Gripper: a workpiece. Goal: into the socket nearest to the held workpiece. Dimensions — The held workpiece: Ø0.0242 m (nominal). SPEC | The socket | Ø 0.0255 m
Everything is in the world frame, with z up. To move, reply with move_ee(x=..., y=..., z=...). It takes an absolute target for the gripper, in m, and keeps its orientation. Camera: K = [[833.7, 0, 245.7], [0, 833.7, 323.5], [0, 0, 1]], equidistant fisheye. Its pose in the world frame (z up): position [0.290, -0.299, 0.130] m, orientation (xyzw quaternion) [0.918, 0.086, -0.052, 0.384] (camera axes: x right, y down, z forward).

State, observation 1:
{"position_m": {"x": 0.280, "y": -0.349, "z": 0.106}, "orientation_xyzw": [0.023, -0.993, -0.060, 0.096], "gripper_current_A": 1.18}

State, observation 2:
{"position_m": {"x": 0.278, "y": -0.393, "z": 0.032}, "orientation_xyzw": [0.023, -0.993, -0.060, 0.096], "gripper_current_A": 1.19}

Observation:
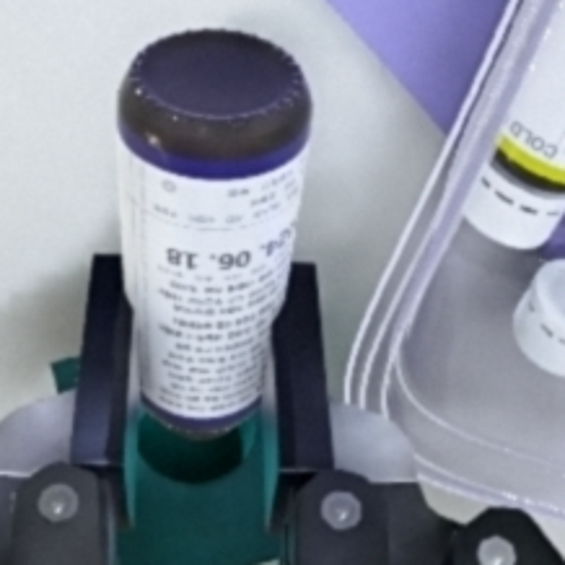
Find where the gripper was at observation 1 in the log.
{"x": 0.280, "y": -0.349, "z": 0.106}
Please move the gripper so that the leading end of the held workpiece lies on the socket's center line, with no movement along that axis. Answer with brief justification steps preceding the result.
Now at {"x": 0.278, "y": -0.393, "z": 0.032}
Move by {"x": 0.000, "y": 0.001, "z": -0.002}
x: 0.278 + 0.000 = 0.278
y: -0.393 + 0.001 = -0.392
z: 0.032 - 0.002 = 0.030
=> move_ee(x=0.278, y=-0.392, z=0.030)
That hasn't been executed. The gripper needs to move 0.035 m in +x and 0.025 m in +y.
move_ee(x=0.313, y=-0.368, z=0.032)
